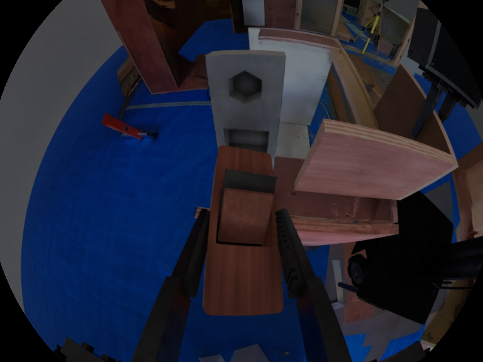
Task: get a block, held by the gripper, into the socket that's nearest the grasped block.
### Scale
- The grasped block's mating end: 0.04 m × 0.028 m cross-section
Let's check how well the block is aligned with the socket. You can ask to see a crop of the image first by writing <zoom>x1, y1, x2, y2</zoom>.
<zoom>70, 40, 350, 320</zoom>
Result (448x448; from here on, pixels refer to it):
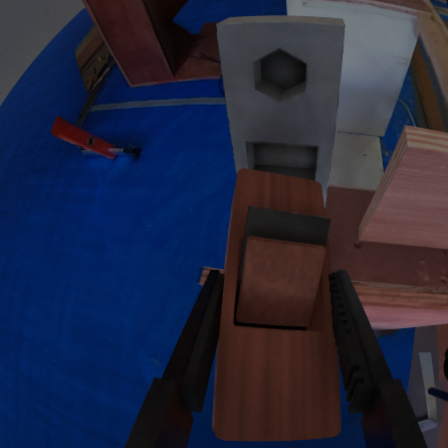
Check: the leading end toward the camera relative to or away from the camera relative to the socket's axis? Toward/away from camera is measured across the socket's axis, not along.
toward
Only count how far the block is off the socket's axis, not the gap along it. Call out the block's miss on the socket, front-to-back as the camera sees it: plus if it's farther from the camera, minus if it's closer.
-3 mm
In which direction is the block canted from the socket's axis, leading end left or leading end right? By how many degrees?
left, 9°
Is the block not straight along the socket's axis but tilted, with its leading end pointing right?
no
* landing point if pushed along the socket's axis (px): [282, 159]
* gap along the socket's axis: 29 mm
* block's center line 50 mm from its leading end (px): [272, 287]
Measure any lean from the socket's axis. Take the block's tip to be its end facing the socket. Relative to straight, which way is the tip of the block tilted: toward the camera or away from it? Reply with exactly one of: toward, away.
toward
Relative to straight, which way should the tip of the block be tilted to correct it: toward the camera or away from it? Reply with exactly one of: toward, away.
away
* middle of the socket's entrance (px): [281, 163]
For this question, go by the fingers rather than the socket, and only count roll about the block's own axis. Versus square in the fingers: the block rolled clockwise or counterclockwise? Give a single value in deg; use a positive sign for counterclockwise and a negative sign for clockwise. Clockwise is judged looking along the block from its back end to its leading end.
-14
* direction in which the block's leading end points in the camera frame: [0.01, -0.82, 0.58]
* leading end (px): [274, 193]
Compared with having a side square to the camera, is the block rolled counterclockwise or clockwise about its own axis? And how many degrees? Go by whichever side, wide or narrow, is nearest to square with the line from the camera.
clockwise, 13°
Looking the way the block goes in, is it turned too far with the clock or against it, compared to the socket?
With it
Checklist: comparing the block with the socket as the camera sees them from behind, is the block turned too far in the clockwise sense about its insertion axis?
Yes
